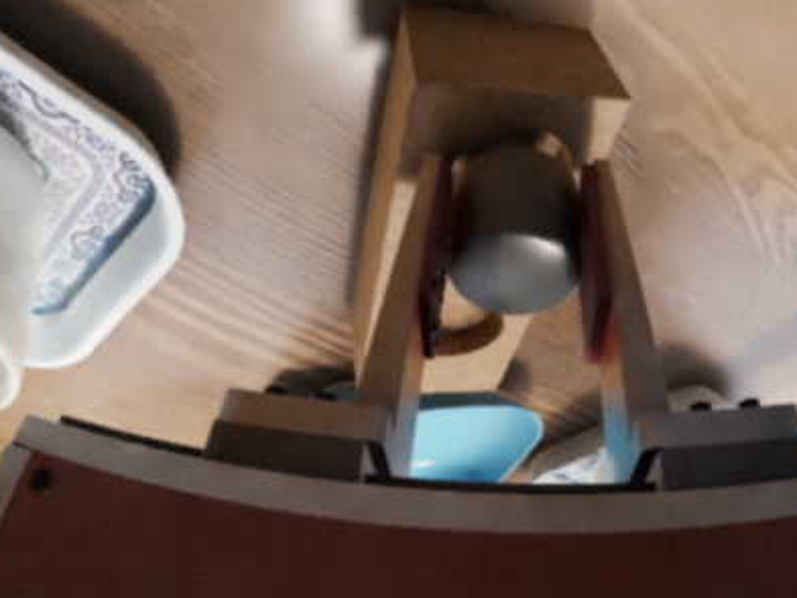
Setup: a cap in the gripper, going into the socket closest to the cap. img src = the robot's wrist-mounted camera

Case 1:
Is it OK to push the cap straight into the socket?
Not yet. Tilt the cap's tail end 12 degrees right and 5 degrees farther from the camera, pivoting on its leading end. Then push it straight in.
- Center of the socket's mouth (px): (510, 176)
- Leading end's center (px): (516, 195)
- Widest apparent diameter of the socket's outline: 125 px
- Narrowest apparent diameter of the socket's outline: 88 px
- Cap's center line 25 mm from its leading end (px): (514, 272)
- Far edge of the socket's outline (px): (522, 216)
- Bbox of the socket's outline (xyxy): [449, 127, 570, 220]
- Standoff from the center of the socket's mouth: 7 mm
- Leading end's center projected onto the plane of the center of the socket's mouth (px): (510, 176)
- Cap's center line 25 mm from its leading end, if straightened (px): (540, 273)
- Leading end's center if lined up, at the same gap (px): (516, 196)
